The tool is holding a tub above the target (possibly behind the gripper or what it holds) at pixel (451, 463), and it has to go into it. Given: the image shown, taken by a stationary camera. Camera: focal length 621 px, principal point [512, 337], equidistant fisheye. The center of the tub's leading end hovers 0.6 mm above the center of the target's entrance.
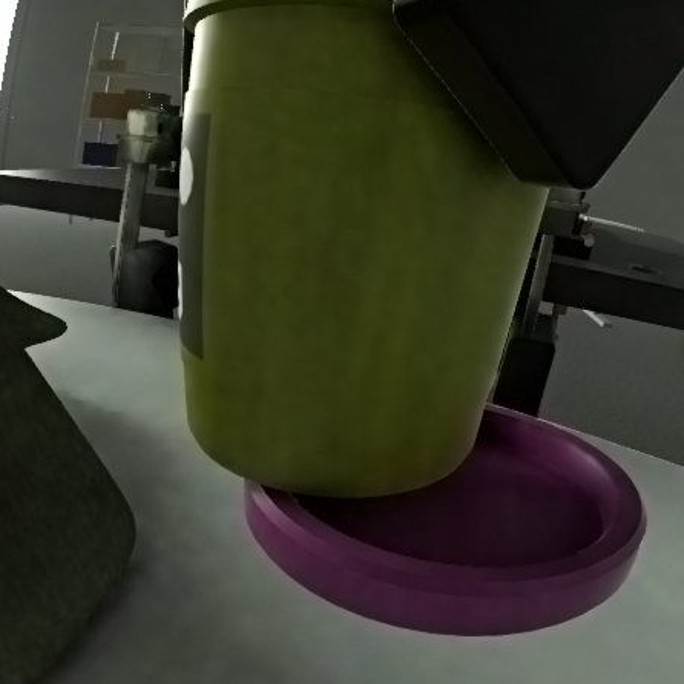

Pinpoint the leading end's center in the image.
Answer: [331, 427]
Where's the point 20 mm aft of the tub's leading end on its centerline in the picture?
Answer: [345, 274]
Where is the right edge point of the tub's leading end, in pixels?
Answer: [473, 444]
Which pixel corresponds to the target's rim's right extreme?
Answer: [613, 480]
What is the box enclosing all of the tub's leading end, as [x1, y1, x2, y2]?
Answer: [188, 378, 472, 501]
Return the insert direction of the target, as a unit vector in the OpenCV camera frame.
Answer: [-0.18, 0.96, 0.23]
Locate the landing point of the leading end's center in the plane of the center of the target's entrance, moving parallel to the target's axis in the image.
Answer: [330, 431]
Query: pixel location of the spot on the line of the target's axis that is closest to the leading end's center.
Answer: [452, 459]
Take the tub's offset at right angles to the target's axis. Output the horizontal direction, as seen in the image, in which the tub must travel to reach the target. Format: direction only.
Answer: right
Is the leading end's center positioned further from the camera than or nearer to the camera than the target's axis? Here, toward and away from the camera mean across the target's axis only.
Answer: further
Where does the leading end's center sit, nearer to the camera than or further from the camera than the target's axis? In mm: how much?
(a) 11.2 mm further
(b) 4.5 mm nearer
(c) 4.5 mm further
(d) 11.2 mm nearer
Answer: c
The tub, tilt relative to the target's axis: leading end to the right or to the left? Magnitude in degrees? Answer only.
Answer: right, 1 degree
